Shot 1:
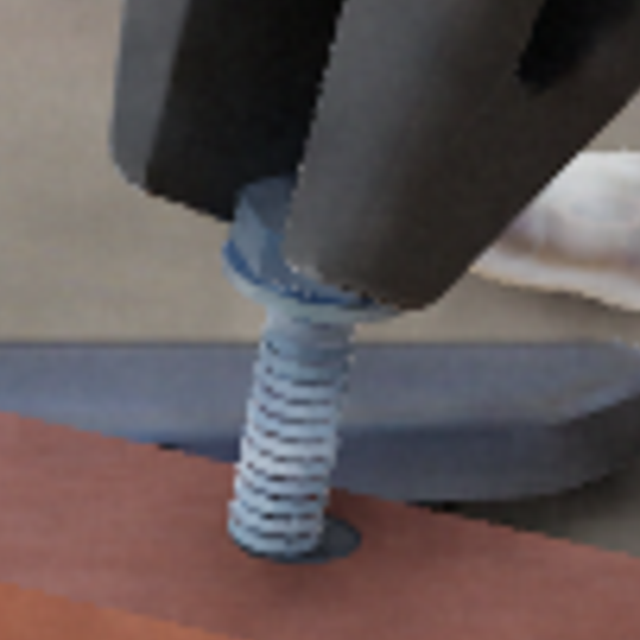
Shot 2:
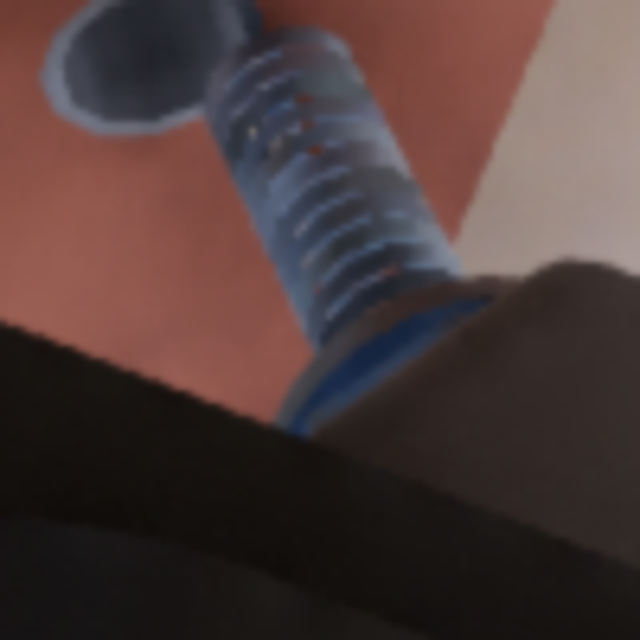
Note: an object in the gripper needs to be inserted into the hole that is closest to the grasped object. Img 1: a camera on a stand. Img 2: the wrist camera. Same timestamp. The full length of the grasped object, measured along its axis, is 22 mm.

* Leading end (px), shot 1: [274, 530]
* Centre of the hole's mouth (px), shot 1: [296, 537]
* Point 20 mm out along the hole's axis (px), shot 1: [311, 233]
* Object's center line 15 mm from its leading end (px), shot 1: [314, 310]
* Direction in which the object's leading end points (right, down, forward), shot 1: [-0.20, 0.91, 0.37]
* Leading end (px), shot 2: [279, 90]
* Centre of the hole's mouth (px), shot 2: [154, 56]
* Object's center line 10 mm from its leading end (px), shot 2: [369, 274]
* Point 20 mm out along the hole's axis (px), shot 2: [301, 503]
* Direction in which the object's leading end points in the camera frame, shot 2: [-0.36, -0.50, 0.79]
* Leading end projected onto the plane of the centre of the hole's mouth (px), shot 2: [264, 48]
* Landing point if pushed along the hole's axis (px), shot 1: [272, 562]

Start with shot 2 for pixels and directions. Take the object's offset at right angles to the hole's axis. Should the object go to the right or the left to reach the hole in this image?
The left

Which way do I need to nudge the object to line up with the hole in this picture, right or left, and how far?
Left, 3.8 mm

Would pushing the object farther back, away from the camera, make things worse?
Yes

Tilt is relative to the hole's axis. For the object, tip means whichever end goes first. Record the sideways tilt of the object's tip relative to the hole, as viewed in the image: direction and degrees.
Left, 4°

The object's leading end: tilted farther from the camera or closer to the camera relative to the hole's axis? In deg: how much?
Farther, 6°

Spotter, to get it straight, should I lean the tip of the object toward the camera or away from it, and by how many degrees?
Toward the camera, 6°
